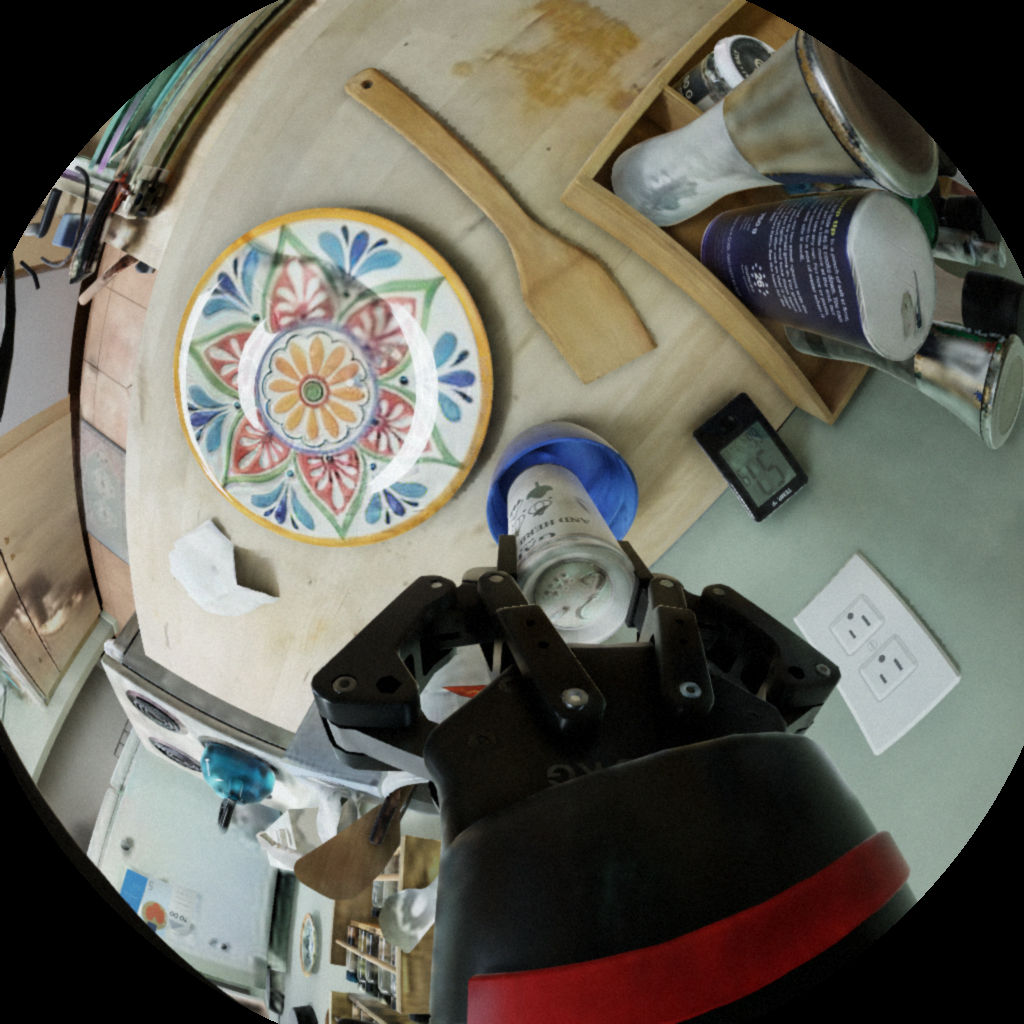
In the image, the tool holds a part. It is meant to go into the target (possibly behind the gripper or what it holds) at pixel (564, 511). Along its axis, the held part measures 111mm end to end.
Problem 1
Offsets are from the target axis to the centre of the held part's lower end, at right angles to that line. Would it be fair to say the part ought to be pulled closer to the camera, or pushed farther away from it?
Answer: pushed
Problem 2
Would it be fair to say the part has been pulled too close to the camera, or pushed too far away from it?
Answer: pulled
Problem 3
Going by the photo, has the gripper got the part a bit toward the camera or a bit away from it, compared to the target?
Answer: A bit toward the camera, 21.8 mm.
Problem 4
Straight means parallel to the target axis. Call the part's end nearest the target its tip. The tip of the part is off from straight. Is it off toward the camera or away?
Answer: away
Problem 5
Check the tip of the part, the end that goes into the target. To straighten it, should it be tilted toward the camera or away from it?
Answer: Toward the camera
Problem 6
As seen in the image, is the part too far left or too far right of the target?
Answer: Too far left
